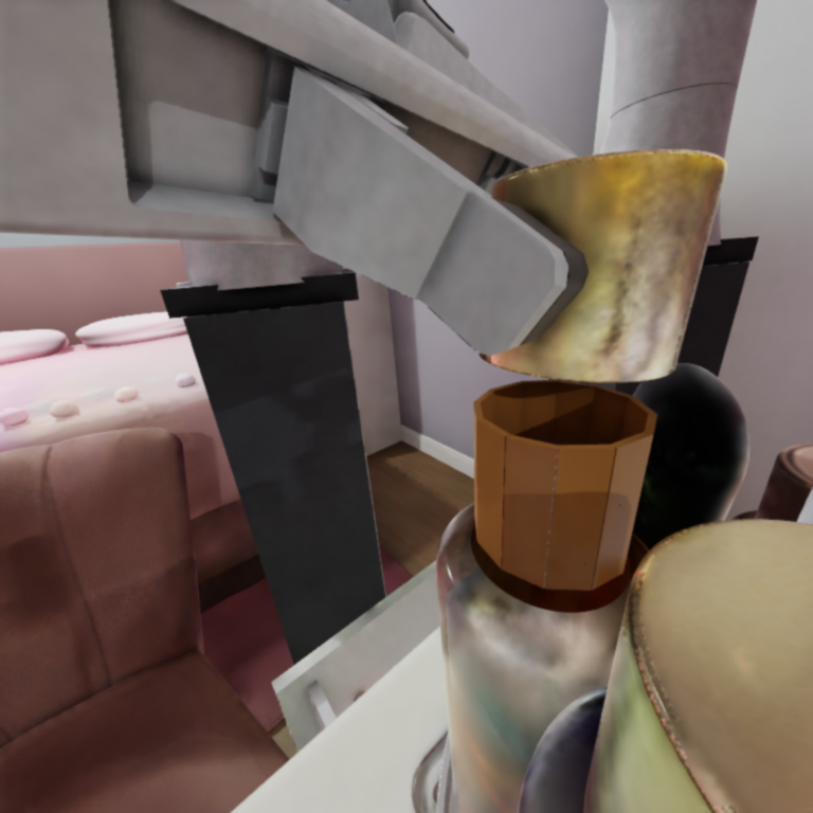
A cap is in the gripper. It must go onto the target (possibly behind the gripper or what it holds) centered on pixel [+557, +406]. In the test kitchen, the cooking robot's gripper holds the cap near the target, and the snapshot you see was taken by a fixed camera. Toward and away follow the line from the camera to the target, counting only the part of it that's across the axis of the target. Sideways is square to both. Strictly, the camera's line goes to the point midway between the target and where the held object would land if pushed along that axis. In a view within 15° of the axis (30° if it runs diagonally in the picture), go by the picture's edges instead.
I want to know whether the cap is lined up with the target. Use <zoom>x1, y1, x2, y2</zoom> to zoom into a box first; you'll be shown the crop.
<zoom>350, 130, 750, 530</zoom>
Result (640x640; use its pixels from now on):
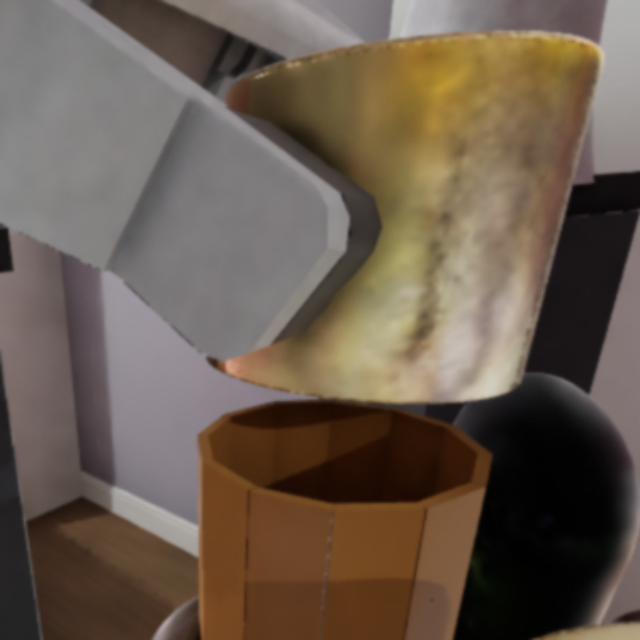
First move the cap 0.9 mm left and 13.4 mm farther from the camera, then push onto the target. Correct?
No. That move goes the wrong way. Tilt the cap's back end 3° left and 3° closer to the camera, pivoting on its bottom. Move the cap 0.9 mm left and 13.4 mm closer to the camera. Then guide it straight on.
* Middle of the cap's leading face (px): (348, 362)
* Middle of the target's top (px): (332, 442)
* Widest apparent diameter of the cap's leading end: 317 px
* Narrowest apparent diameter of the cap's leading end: 65 px
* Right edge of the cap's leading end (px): (517, 374)
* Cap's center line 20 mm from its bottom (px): (371, 210)
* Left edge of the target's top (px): (199, 431)
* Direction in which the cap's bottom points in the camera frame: [0.02, 0.93, 0.37]
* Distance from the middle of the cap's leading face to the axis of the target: 13.5 mm
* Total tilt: 4°
